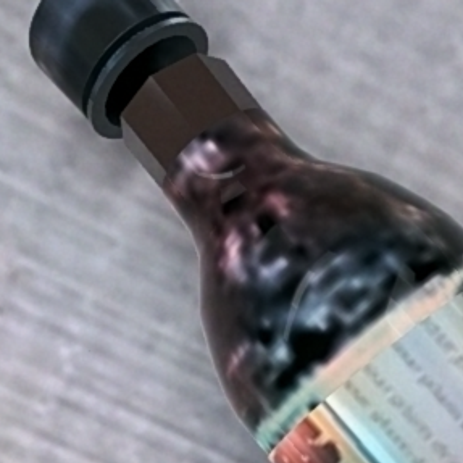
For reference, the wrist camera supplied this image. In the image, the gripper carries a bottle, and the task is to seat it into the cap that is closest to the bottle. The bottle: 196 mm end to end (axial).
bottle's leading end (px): (173, 101)
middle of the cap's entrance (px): (151, 82)
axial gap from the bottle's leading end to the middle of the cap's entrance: 11.4 mm
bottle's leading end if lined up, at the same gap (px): (192, 126)
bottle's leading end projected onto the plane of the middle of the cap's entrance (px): (129, 53)
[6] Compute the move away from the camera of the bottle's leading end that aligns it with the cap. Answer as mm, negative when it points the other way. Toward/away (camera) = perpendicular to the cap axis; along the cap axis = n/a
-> 14.4
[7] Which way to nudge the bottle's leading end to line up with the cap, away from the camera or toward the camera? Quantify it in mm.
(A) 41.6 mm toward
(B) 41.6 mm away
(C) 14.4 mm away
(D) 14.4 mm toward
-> C
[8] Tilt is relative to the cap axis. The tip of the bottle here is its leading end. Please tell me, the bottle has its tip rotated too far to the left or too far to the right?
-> Too far to the right.
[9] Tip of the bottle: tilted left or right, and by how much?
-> Right by 4°
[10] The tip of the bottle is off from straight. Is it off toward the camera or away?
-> away
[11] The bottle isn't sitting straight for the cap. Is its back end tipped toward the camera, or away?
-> Toward
